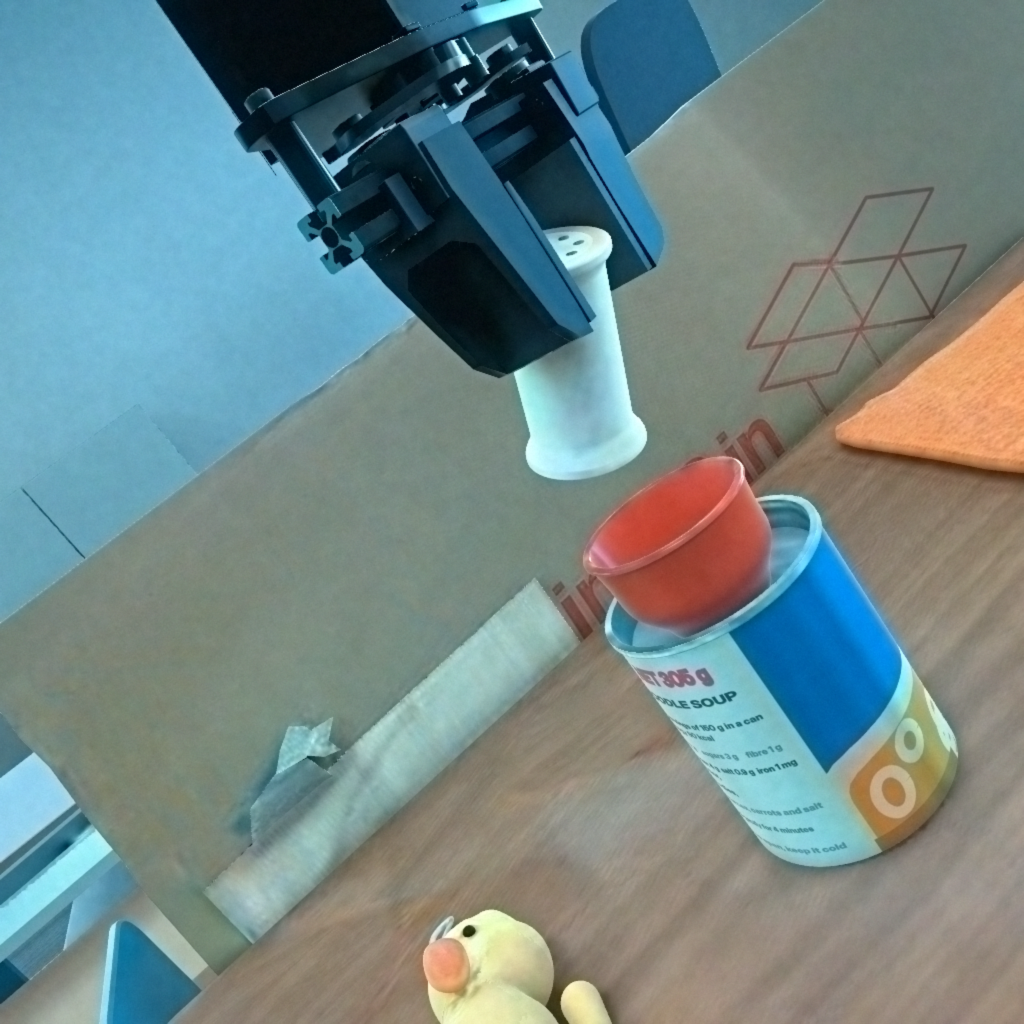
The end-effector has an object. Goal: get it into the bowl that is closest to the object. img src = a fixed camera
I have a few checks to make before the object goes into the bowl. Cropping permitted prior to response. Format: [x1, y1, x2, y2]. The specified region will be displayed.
[400, 240, 870, 710]
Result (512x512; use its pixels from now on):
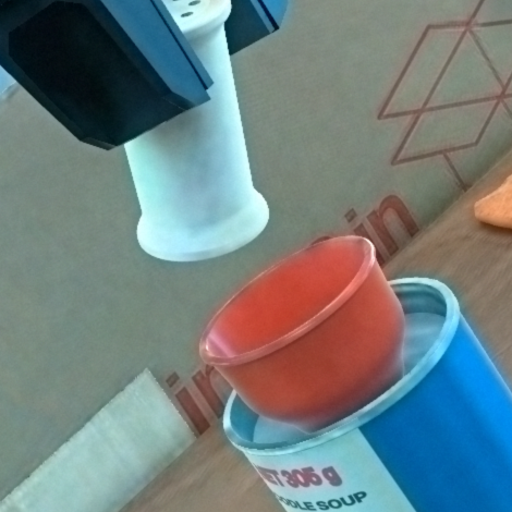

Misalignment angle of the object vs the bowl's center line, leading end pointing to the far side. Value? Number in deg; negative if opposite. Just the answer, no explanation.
+18

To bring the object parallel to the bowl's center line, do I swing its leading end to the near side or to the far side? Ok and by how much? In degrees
near side, 18°

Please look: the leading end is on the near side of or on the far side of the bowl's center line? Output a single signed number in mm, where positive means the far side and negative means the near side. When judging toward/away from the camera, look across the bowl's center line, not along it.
-5.8

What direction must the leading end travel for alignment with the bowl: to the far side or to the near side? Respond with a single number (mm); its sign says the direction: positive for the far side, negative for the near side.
+5.8

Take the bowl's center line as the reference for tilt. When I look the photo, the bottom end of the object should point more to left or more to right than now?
right

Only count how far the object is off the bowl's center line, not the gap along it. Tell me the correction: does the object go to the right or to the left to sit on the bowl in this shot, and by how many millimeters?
To the right, 5.5 millimeters

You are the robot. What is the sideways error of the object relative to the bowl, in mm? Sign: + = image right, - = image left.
-5.5 mm
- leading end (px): (203, 225)
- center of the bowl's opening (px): (282, 296)
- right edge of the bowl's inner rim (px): (359, 243)
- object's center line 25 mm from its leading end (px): (180, 123)
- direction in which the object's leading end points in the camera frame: [0.23, 0.81, 0.54]
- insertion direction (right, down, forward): [0.58, 0.78, 0.25]
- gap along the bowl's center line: 26.1 mm
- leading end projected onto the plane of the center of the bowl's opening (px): (266, 316)
